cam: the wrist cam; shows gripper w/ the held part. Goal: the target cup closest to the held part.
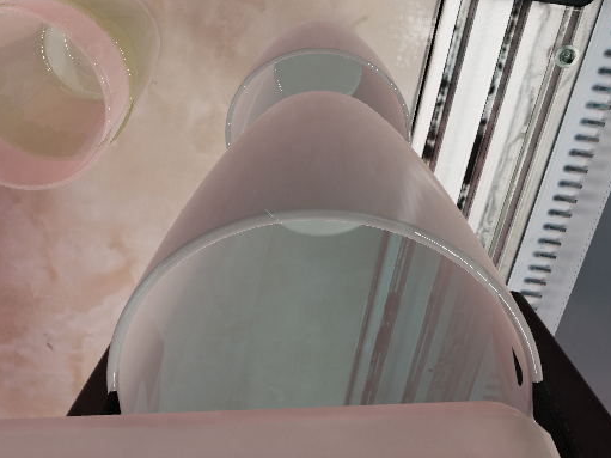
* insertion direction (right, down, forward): [0.06, -0.36, 0.93]
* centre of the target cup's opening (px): x=317, y=138

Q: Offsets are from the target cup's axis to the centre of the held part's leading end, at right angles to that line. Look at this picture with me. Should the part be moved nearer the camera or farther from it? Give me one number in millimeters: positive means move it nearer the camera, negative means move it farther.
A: -4 mm
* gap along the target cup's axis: 33 mm
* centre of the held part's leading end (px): x=320, y=164
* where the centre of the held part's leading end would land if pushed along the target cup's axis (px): x=320, y=130
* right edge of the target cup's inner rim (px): x=407, y=139
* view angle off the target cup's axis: 23°

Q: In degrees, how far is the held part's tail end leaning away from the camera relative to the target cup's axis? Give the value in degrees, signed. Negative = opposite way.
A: -3

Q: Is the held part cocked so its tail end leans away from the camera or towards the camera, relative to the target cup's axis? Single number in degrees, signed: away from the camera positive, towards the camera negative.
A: -3
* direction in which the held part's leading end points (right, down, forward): [0.06, -0.31, 0.95]
